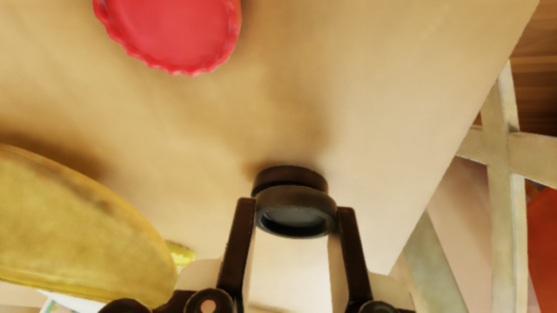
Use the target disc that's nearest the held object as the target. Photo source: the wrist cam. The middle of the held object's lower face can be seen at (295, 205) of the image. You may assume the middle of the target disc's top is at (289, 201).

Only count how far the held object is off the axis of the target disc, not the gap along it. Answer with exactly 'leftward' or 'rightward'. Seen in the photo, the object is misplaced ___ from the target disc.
rightward
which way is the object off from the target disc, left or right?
right
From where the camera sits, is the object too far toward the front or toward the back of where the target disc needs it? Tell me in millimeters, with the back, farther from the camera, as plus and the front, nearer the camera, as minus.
-6 mm
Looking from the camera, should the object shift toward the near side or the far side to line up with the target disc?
Far side
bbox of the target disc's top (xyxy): [250, 181, 328, 218]
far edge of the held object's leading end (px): (293, 222)
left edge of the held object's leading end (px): (254, 201)
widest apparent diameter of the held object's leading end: 83 px
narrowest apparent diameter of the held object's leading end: 37 px
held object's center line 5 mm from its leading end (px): (294, 217)
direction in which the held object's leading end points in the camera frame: [0.11, -0.82, 0.57]
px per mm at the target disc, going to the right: 2.5
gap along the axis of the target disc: 5 mm
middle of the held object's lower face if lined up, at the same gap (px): (288, 212)
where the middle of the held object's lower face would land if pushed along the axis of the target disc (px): (296, 194)
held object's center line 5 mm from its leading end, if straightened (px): (294, 217)
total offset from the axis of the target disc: 7 mm
